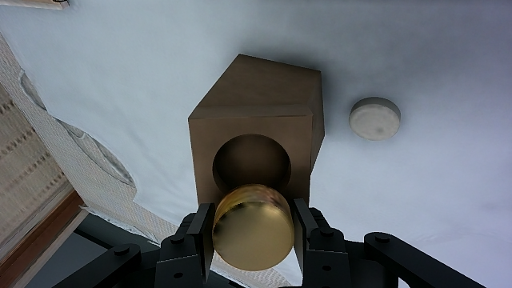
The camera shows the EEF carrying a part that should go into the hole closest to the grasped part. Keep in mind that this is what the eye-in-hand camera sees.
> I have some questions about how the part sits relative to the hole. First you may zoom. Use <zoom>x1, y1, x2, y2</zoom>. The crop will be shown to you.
<zoom>100, 38, 350, 288</zoom>
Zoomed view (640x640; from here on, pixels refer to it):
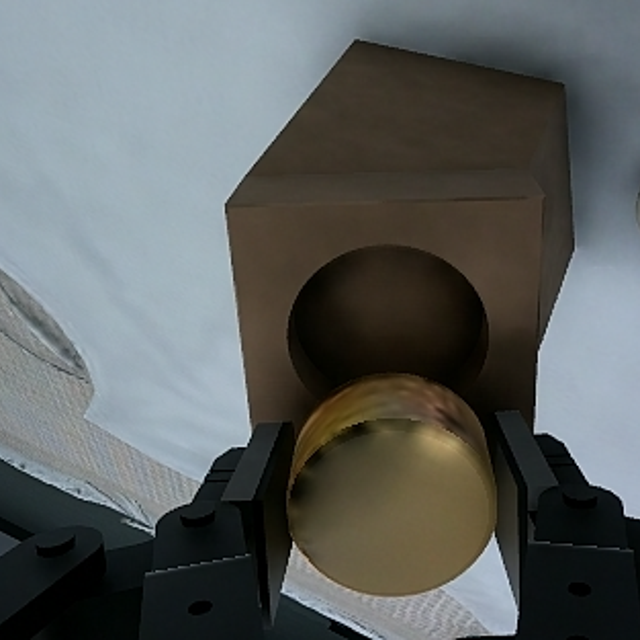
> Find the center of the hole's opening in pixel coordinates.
[388, 339]
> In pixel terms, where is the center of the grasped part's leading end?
[391, 459]
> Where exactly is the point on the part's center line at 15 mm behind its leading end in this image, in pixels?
[392, 503]
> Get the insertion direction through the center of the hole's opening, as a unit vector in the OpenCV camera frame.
[-0.01, -0.37, 0.93]
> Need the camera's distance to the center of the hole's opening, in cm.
15.3 cm
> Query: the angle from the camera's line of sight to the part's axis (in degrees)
33.3°
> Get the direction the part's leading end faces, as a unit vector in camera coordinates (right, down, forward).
[-0.02, -0.33, 0.94]
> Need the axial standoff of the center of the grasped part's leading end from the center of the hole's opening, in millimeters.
5 mm
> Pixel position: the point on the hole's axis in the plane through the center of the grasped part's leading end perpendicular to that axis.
[388, 352]
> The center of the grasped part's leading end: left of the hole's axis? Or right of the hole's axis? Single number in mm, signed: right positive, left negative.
1
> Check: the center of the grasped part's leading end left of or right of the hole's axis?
right
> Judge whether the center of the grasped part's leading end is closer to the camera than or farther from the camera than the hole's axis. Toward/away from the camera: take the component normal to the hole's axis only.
farther
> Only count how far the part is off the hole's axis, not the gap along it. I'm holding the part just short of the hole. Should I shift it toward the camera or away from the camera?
I should shift it toward the camera.
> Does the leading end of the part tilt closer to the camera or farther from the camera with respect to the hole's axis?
farther
